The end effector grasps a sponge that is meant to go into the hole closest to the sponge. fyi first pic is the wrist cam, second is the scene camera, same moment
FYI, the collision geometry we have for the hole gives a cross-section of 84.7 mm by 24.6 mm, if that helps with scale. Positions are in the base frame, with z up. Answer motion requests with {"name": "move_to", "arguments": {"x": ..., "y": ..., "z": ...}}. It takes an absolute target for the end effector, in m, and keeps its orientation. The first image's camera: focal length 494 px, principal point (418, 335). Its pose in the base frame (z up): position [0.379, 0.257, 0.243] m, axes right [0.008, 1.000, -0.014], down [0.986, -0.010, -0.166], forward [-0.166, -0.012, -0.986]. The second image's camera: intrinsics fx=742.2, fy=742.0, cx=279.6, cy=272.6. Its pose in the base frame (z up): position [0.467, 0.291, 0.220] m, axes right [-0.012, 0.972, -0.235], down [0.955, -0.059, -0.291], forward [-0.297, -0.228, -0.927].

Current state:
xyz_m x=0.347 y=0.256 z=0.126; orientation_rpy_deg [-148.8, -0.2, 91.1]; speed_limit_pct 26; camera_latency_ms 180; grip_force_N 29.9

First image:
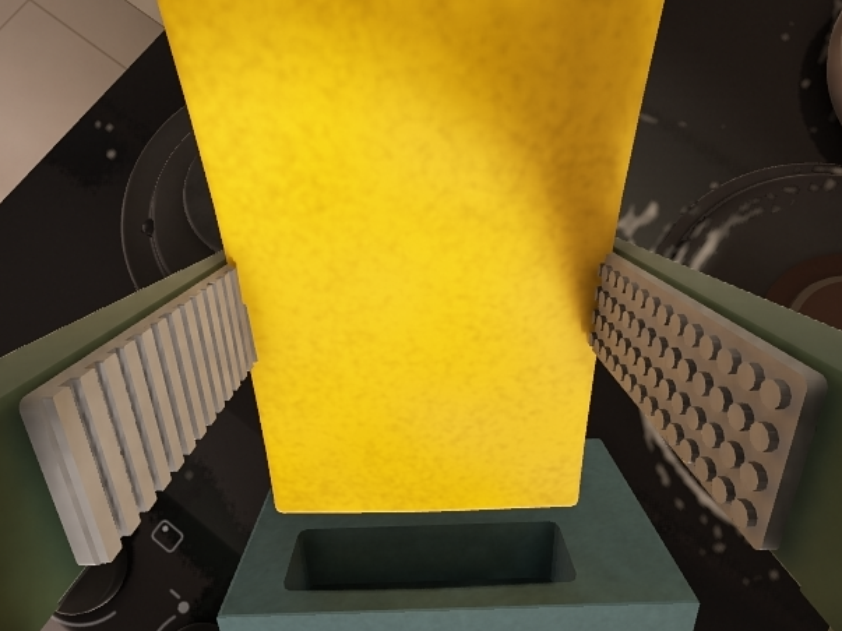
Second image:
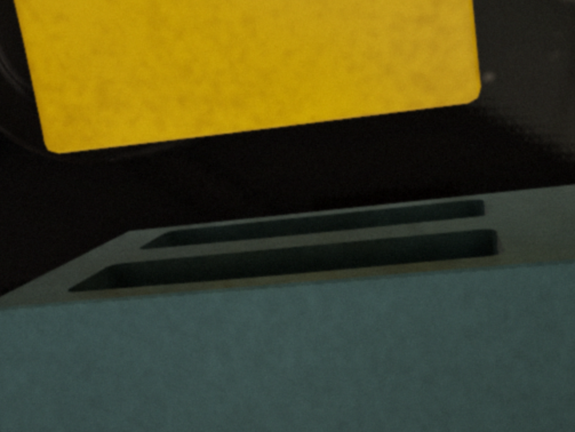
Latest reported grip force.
29.9 N
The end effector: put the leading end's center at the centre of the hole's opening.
{"name": "move_to", "arguments": {"x": 0.369, "y": 0.257, "z": 0.110}}
